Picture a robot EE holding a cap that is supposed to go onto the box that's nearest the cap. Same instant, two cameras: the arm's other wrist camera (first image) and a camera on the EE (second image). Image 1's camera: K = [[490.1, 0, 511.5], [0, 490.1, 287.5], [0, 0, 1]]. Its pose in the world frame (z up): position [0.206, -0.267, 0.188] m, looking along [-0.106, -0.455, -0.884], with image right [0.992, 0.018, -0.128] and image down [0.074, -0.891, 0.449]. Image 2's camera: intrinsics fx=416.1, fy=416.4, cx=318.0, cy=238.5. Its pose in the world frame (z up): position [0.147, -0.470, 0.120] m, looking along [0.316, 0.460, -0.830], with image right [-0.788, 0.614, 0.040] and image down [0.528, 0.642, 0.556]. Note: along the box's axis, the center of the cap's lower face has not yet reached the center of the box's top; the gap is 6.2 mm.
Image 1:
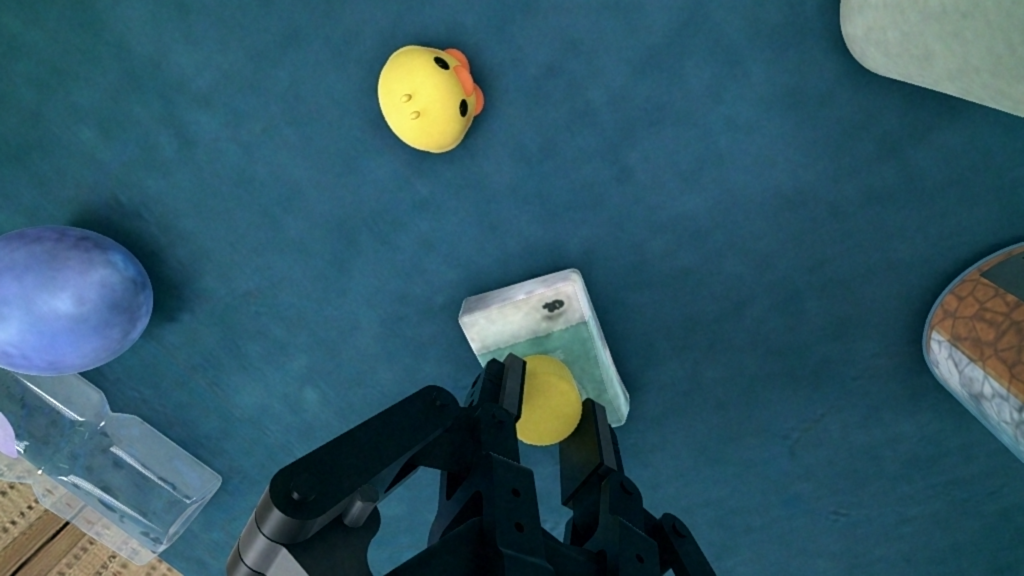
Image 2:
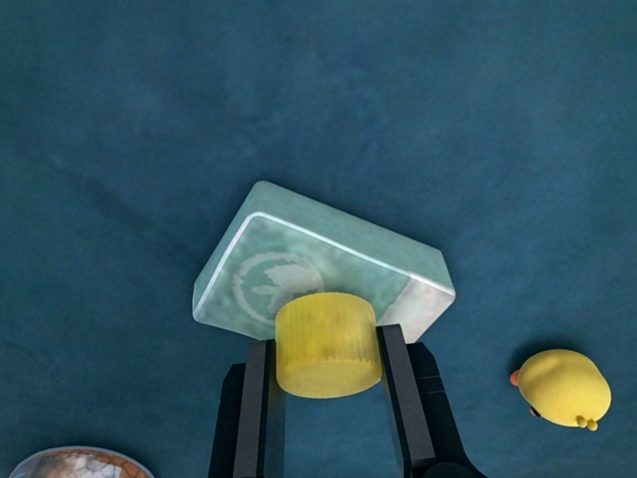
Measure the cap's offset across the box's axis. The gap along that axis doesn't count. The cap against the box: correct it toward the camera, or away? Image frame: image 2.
away

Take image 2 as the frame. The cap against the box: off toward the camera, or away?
toward the camera

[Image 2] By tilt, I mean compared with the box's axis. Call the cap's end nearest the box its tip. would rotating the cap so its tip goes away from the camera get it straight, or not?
yes

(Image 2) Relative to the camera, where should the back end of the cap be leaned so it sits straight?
Toward the camera
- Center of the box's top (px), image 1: [545, 373]
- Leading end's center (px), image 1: [538, 389]
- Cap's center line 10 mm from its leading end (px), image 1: [540, 399]
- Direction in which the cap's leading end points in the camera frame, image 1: [-0.04, -0.21, 0.98]
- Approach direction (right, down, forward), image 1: [0.13, -0.45, 0.88]
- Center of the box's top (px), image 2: [324, 312]
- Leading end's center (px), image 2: [324, 317]
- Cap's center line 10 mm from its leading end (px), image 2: [327, 348]
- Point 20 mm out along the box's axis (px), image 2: [327, 362]
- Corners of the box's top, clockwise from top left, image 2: [251, 208], [460, 298], [376, 386], [190, 326]
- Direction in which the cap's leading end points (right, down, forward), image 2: [-0.06, -0.78, 0.62]
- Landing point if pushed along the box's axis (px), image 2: [323, 303]
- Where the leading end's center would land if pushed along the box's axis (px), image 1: [539, 379]
